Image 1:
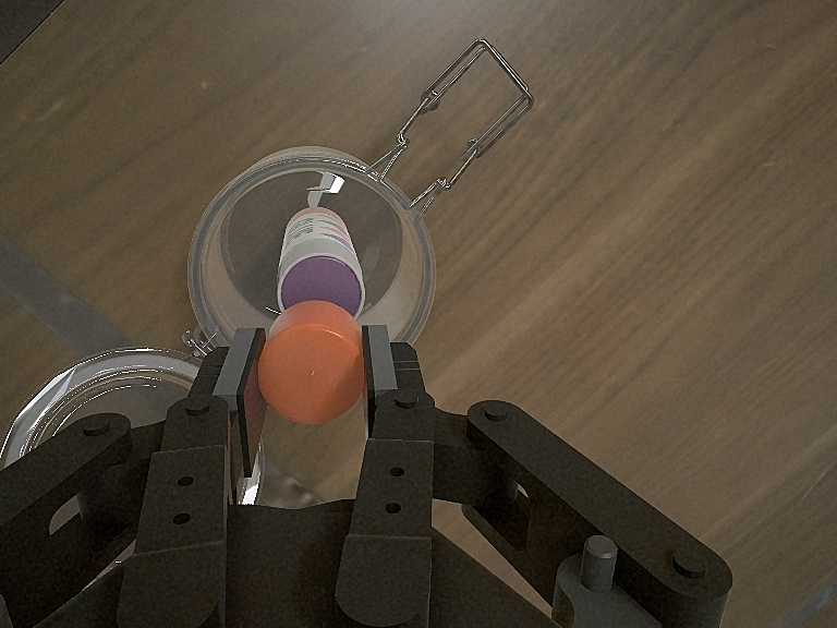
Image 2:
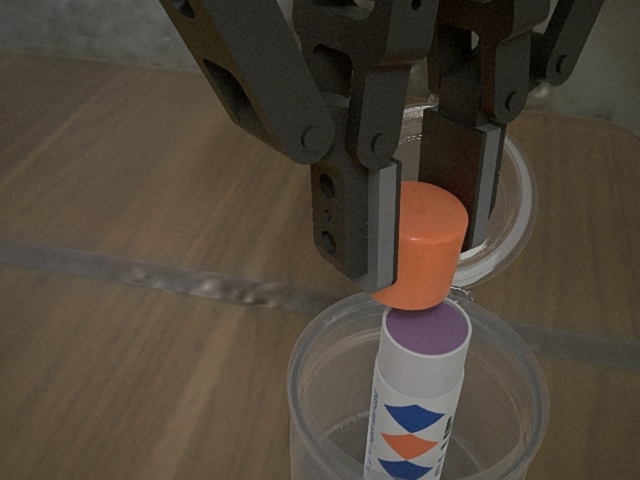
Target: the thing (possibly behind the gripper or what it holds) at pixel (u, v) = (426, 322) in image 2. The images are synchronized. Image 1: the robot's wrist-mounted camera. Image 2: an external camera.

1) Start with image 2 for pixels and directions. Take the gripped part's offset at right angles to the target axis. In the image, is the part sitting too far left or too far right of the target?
Left

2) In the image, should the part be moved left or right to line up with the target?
Right

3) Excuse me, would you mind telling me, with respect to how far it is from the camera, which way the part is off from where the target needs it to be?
Too far from the camera

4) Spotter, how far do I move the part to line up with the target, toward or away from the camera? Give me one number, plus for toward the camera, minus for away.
+11 mm

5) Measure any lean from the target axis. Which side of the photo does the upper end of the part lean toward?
The right.

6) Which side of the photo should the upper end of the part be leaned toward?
The left.
